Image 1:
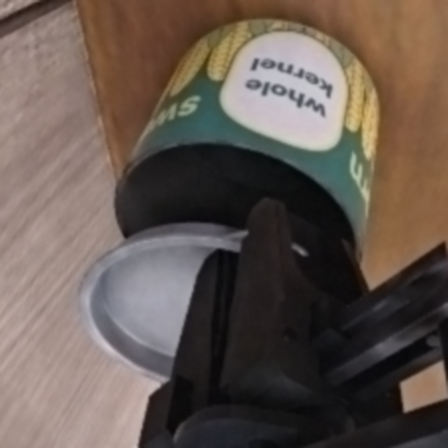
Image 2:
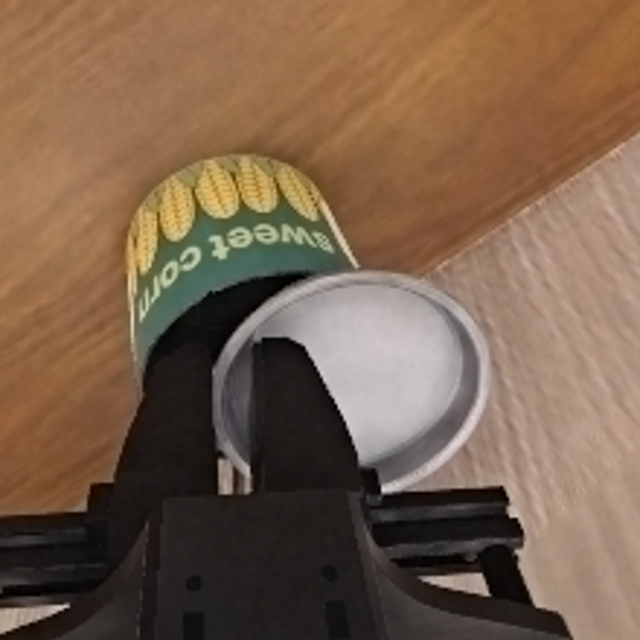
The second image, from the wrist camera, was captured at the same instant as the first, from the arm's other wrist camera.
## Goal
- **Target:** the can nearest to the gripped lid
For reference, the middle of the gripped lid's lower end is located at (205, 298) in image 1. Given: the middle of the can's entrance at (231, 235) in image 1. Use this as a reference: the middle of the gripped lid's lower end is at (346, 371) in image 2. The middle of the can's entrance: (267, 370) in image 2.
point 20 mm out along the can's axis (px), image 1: (211, 297)
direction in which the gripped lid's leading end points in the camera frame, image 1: [0.16, -0.66, 0.74]
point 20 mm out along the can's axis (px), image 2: (287, 437)
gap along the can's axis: 9.1 mm
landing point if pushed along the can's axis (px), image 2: (335, 344)
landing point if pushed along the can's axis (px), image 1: (213, 272)

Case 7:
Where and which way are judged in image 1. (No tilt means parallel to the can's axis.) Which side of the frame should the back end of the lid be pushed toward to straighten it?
Left

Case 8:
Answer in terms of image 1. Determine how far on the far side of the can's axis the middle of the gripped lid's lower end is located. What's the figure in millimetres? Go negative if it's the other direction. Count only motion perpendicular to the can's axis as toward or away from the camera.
+18.1

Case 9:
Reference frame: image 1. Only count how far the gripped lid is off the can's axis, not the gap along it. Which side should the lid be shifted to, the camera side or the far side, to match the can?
The camera side, 18.1 mm.

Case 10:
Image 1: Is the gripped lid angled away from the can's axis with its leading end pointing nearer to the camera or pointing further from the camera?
further

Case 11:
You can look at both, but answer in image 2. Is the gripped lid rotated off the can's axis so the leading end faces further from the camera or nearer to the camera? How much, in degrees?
further, 9°

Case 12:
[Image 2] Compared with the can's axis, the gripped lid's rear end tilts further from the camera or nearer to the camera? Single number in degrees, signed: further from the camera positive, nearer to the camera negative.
-9
